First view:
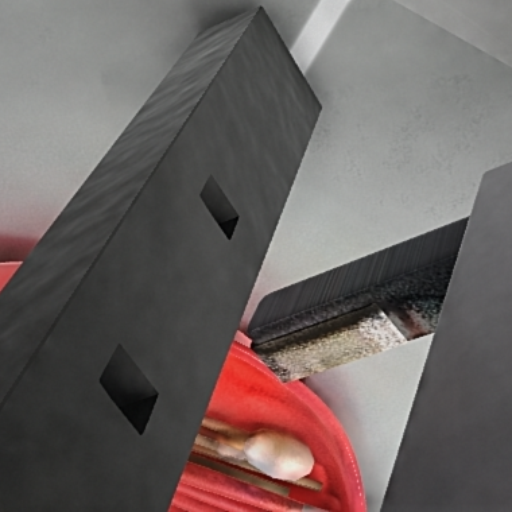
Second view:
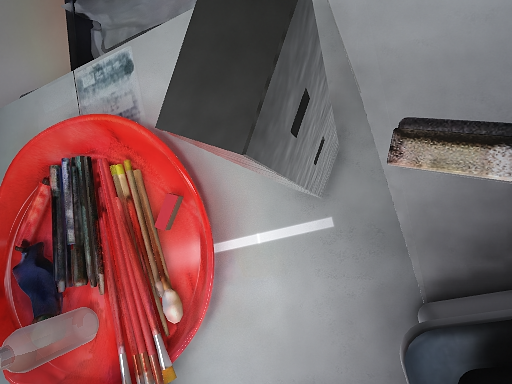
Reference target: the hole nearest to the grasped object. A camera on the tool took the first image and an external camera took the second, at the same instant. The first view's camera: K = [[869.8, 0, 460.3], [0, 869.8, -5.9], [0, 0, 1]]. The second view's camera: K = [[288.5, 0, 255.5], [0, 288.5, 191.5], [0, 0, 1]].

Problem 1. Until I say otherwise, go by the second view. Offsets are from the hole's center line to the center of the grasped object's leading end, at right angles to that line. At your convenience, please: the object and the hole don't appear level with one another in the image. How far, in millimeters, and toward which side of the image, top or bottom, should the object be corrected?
Toward the top, 2 mm
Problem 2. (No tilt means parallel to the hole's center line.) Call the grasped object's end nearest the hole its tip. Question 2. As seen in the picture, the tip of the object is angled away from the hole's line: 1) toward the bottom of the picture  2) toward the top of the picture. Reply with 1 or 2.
1
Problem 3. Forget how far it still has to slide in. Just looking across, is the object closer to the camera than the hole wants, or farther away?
farther away
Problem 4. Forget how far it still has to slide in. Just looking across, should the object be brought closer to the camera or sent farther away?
closer
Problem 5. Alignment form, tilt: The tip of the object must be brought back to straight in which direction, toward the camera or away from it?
The tip must be brought back 6.7° toward the camera.
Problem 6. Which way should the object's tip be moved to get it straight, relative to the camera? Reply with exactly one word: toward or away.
toward
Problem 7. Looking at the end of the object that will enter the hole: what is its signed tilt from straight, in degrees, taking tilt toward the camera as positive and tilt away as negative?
-6.7°
